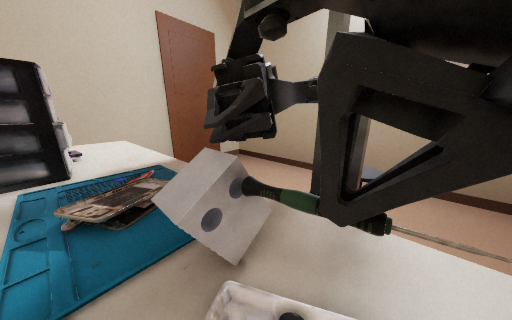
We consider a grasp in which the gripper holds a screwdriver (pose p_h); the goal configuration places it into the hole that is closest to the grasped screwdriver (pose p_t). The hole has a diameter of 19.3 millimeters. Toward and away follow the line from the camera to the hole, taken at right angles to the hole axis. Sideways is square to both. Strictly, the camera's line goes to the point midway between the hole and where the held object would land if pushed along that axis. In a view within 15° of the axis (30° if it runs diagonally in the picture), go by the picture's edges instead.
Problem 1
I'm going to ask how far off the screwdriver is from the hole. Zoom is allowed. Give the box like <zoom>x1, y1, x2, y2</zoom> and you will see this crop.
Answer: <zoom>210, 140, 320, 250</zoom>
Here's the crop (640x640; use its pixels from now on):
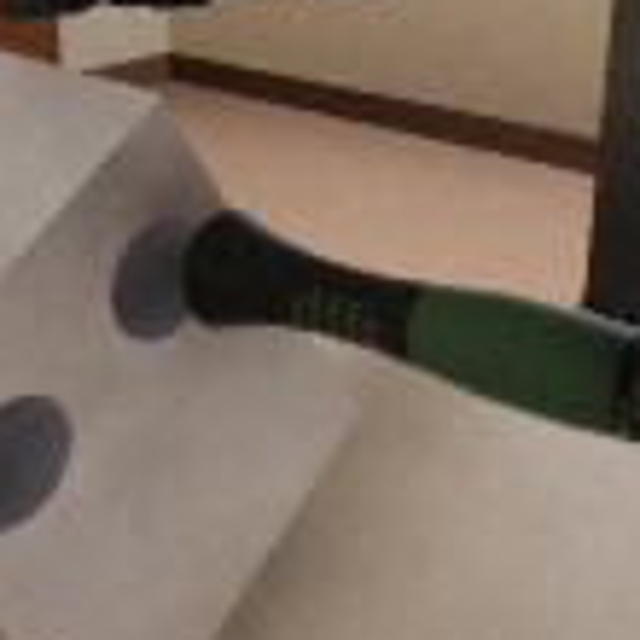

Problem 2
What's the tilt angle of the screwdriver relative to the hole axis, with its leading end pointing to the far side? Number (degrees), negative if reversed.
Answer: -2

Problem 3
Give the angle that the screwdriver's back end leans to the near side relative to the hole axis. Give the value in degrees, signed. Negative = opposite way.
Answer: -2

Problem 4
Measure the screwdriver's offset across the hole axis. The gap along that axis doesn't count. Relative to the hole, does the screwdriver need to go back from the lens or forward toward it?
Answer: Forward toward the lens, 5 mm.

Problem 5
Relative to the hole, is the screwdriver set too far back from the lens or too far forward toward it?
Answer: Too far back from the lens, 5 mm.

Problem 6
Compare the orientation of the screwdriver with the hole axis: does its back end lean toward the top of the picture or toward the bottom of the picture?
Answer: Up

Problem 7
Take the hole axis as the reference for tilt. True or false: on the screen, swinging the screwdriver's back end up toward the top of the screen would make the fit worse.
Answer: True

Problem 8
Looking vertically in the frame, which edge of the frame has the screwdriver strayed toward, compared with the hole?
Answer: The top edge

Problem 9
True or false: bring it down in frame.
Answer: True

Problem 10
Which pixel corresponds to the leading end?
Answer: (214, 265)

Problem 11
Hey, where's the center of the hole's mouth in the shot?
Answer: (163, 278)

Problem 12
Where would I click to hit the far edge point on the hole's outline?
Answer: (203, 295)

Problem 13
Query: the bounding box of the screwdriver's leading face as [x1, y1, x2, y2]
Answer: [173, 208, 251, 322]

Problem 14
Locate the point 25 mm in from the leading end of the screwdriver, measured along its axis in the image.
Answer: (351, 304)

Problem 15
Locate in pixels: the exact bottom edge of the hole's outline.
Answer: (135, 340)

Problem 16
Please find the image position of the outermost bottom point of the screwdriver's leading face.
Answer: (194, 320)

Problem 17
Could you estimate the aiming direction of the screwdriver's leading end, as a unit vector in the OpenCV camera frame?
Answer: [-0.77, -0.12, 0.62]

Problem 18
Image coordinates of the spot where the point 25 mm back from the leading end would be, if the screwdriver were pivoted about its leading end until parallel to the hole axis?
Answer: (343, 318)

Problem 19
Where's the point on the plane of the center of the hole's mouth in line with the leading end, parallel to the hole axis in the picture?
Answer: (198, 258)

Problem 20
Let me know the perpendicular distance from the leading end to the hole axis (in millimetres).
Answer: 7
